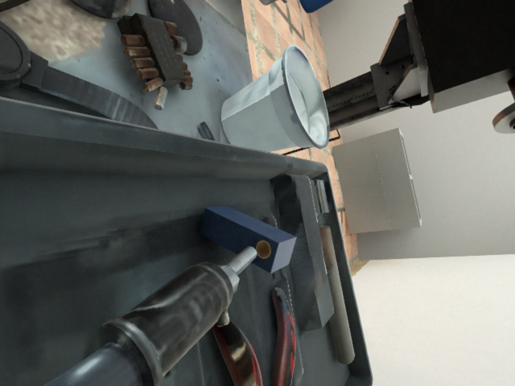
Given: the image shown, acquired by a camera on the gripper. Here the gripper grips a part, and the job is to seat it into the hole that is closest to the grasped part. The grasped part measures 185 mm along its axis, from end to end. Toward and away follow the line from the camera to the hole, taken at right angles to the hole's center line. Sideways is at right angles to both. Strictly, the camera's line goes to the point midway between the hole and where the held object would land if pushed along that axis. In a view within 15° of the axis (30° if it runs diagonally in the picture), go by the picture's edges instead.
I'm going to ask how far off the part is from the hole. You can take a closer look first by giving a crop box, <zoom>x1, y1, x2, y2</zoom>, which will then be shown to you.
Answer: <zoom>190, 190, 290, 290</zoom>
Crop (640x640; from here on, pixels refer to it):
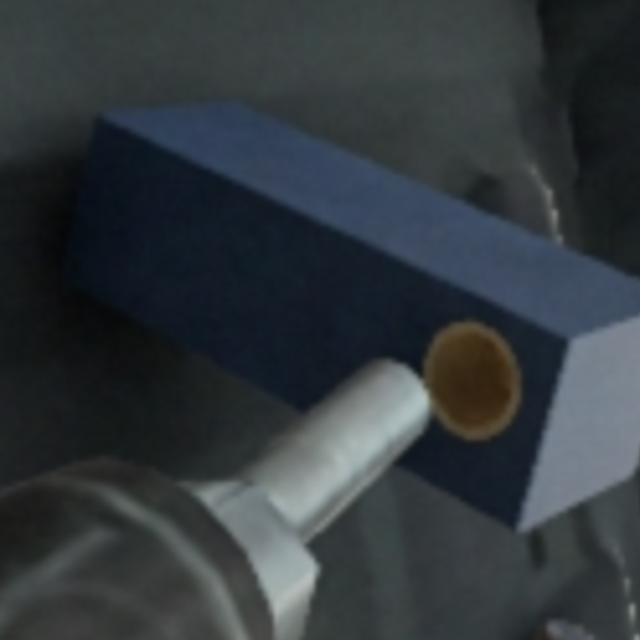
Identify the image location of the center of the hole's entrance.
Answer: (471, 380)
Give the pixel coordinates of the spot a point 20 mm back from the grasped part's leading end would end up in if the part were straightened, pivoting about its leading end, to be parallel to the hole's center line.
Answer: (246, 447)
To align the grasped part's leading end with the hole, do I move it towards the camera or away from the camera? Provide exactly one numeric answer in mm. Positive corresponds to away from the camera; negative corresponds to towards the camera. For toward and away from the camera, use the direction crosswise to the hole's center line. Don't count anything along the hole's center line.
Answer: 2
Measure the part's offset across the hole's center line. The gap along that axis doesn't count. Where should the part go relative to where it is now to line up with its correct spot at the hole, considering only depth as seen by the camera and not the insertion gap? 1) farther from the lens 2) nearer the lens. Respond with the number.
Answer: 1
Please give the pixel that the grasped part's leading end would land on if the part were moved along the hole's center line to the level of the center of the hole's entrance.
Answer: (485, 365)
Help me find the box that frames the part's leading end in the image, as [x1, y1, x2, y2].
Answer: [358, 356, 432, 435]
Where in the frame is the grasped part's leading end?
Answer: (395, 396)
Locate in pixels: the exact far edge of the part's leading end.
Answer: (362, 407)
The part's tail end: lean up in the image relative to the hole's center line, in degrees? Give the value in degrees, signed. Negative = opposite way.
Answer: -13
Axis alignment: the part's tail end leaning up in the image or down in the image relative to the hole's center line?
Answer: down
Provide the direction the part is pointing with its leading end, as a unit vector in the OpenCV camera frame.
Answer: [0.46, -0.22, 0.86]
